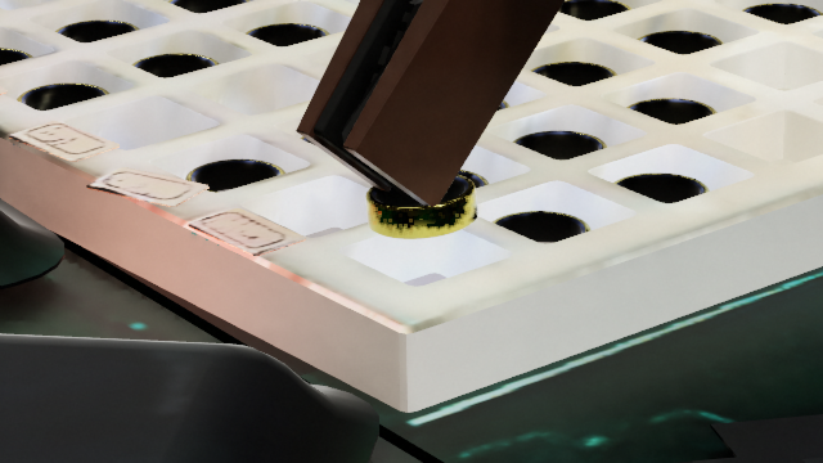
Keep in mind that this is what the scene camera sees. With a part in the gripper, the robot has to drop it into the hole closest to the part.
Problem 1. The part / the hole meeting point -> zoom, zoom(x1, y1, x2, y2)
zoom(310, 60, 640, 390)
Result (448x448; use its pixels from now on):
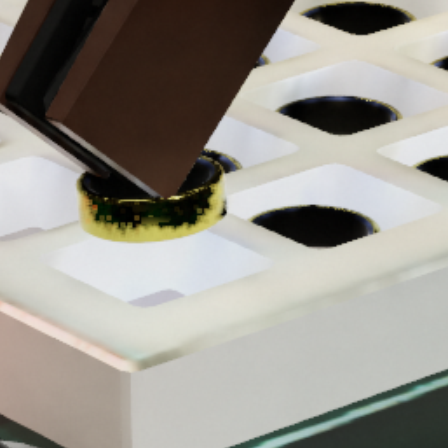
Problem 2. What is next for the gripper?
Swing the part's tail end 4.4° right and 2.4° to the near side, pivoting on its bottom. Then guide it straight in.
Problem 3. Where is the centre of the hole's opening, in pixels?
[156, 261]
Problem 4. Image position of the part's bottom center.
[153, 218]
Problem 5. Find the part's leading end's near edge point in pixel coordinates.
[153, 244]
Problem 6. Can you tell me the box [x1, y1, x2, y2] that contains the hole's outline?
[34, 215, 278, 309]
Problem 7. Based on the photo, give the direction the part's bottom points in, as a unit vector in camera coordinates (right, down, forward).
[0.09, 0.94, 0.33]
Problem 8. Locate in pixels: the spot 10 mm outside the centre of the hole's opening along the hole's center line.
[155, 201]
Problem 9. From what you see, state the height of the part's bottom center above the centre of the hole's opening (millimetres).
7 mm
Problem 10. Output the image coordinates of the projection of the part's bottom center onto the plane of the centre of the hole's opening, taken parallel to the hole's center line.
[154, 260]
